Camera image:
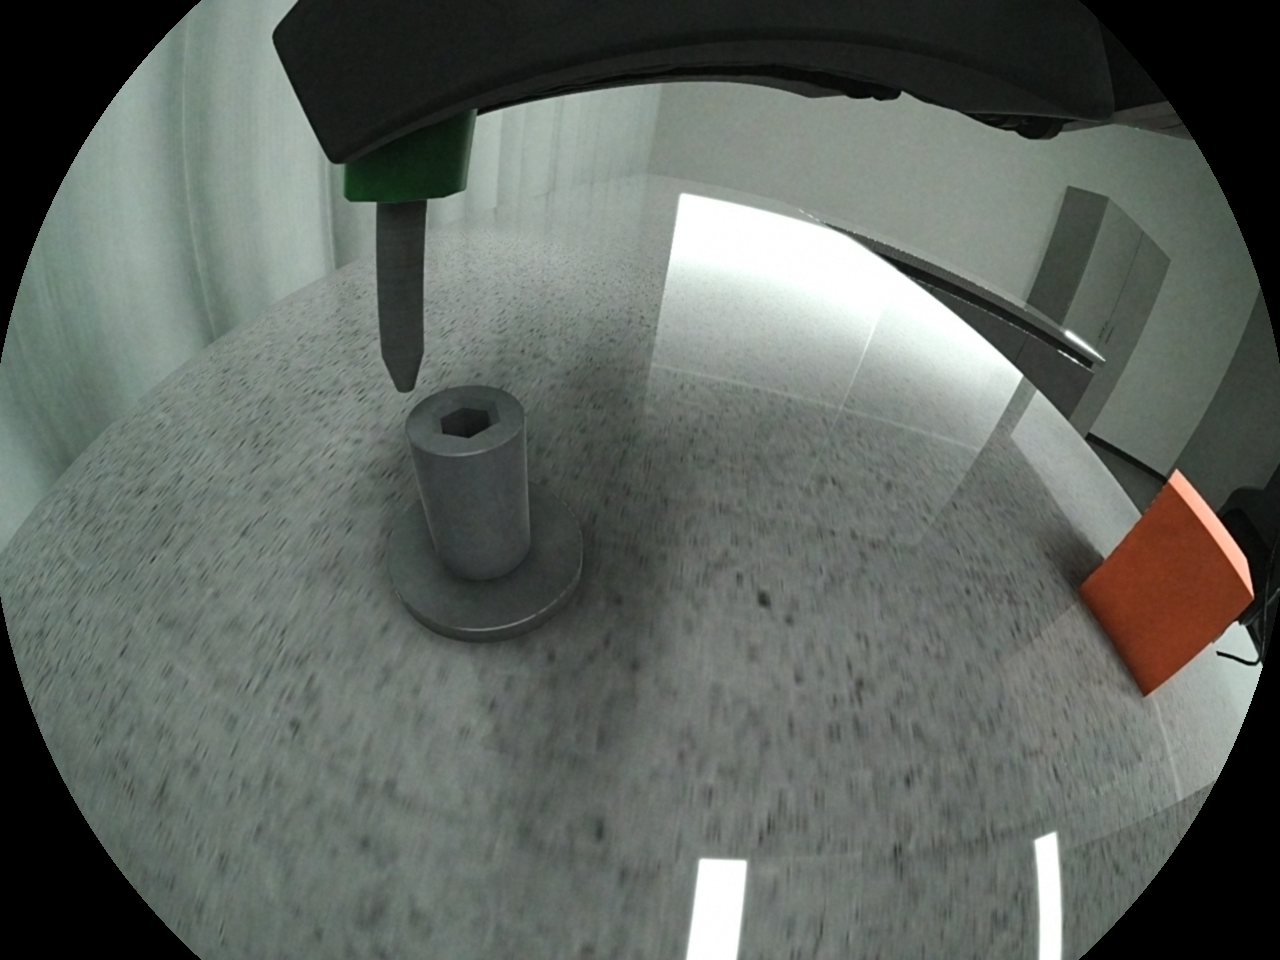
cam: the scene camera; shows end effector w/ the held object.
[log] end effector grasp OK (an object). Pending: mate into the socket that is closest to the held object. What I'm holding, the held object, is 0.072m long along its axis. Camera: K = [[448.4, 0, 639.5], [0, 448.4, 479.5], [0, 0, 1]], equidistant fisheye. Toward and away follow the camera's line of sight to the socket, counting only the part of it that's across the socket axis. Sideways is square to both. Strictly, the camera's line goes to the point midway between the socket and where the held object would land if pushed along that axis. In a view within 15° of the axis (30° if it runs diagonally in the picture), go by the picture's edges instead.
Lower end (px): [405, 388]
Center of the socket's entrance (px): [464, 415]
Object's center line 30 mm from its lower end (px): [401, 205]
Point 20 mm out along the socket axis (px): [456, 308]
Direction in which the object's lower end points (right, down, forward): [-0.23, 0.70, 0.67]
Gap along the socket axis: 7.5 mm
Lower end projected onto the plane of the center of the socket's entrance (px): [412, 426]
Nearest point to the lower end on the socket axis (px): [461, 378]

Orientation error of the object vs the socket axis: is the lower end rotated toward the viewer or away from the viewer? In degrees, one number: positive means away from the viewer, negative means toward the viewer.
4

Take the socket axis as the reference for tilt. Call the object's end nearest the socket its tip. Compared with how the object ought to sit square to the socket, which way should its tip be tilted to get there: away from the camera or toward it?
Toward it

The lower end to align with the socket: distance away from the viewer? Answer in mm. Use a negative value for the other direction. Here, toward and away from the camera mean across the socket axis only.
0.3

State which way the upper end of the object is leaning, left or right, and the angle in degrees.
Right, 4 degrees

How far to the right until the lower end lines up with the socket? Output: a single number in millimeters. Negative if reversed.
9.6

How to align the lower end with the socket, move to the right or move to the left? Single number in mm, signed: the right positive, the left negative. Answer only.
9.6
